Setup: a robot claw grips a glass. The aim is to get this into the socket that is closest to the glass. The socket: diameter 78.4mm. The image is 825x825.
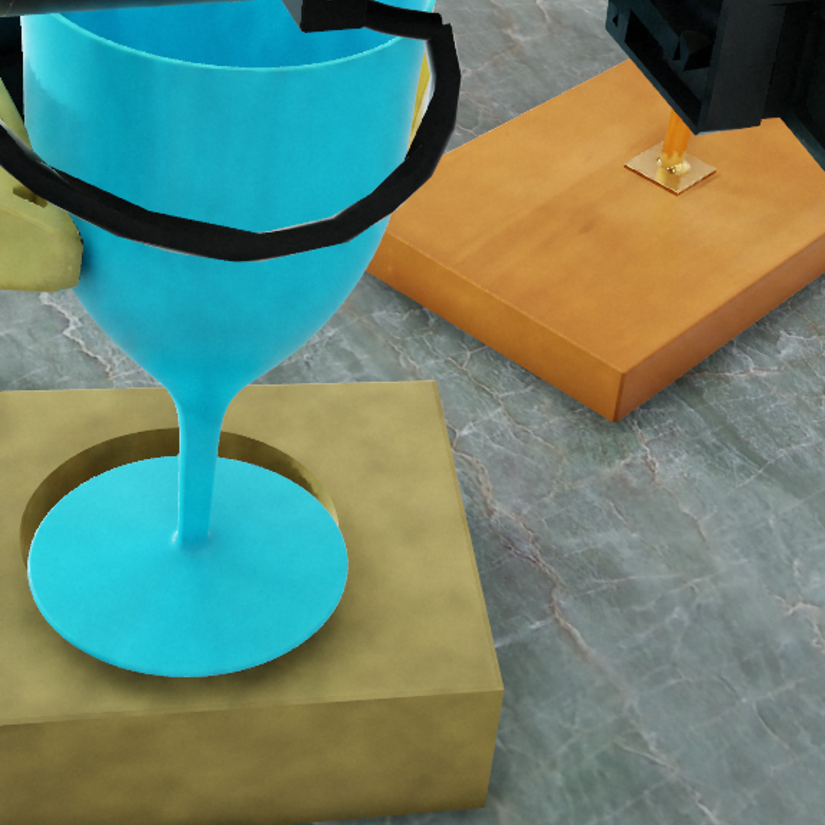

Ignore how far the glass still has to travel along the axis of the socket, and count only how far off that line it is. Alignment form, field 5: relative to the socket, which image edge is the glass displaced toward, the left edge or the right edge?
Right edge
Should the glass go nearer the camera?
No
